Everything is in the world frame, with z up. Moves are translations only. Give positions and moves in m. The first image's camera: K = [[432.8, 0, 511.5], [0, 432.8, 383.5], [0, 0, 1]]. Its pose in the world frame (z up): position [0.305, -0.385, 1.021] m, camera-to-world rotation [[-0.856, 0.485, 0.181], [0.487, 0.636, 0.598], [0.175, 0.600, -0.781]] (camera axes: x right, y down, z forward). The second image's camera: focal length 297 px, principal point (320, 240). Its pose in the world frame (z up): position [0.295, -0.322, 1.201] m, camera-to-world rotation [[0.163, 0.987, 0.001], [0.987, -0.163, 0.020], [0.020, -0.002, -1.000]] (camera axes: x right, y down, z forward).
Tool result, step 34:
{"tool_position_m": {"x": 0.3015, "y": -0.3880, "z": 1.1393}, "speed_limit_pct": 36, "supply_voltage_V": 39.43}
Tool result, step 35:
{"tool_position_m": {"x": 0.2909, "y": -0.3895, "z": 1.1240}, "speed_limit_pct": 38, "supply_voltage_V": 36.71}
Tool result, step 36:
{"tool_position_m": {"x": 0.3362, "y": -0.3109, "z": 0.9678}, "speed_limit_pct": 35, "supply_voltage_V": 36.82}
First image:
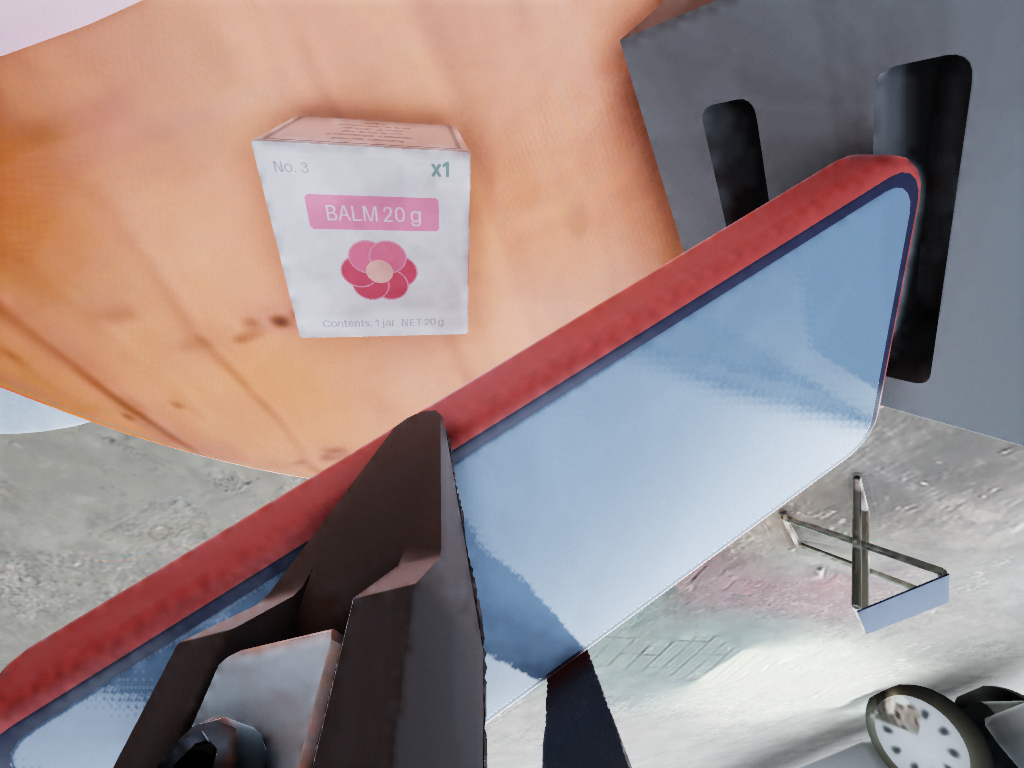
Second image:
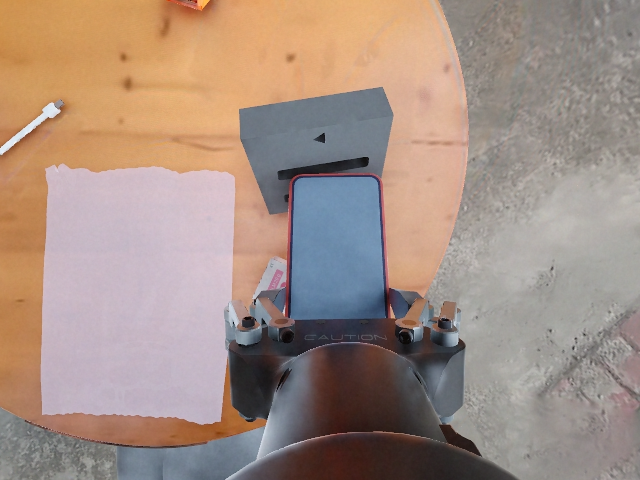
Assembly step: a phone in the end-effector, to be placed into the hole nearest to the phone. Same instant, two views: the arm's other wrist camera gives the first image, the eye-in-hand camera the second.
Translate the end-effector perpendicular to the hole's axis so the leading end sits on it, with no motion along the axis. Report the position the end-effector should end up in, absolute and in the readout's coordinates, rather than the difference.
{"x": 0.3351, "y": -0.3205, "z": 0.9700}

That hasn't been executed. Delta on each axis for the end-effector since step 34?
{"x": 0.0347, "y": 0.0771, "z": -0.1715}

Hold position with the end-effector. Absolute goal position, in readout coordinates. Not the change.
{"x": 0.3362, "y": -0.3109, "z": 0.9678}
